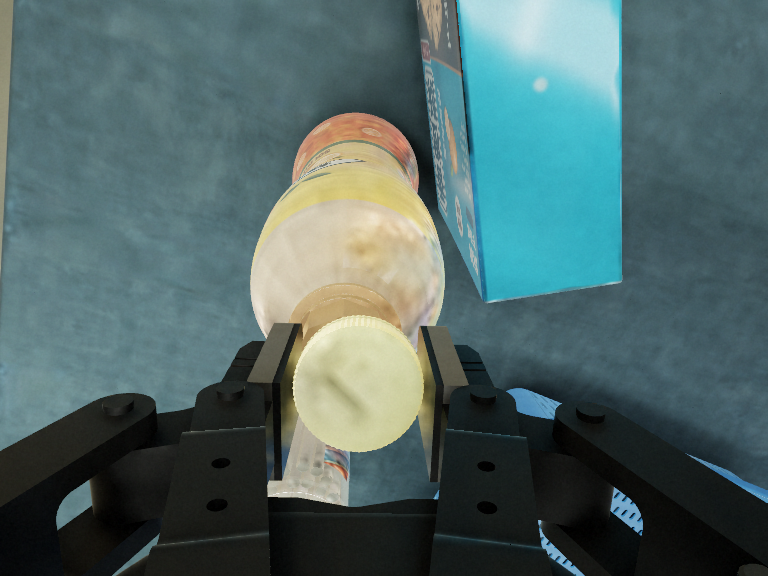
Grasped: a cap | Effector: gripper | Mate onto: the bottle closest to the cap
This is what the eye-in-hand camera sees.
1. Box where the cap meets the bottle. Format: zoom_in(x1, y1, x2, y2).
zoom_in(260, 270, 490, 500)
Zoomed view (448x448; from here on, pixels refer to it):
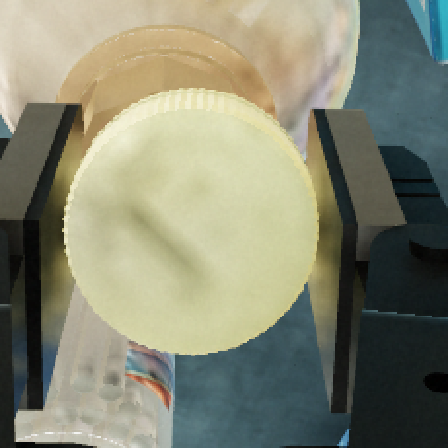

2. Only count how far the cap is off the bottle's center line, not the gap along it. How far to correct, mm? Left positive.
4.0 mm

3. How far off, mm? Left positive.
-4.0 mm

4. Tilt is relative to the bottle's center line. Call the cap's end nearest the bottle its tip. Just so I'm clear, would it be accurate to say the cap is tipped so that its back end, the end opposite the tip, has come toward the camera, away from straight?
Yes

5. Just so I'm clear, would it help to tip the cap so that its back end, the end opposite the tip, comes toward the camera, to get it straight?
No
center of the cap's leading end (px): (193, 207)
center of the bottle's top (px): (163, 175)
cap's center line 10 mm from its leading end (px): (193, 225)
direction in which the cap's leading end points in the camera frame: [-0.04, -0.07, 1.00]
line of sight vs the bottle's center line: 30°
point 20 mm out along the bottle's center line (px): (160, 262)
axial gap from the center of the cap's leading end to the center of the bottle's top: 7.8 mm
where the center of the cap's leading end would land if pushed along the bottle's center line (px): (192, 175)
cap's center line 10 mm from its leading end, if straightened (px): (194, 252)
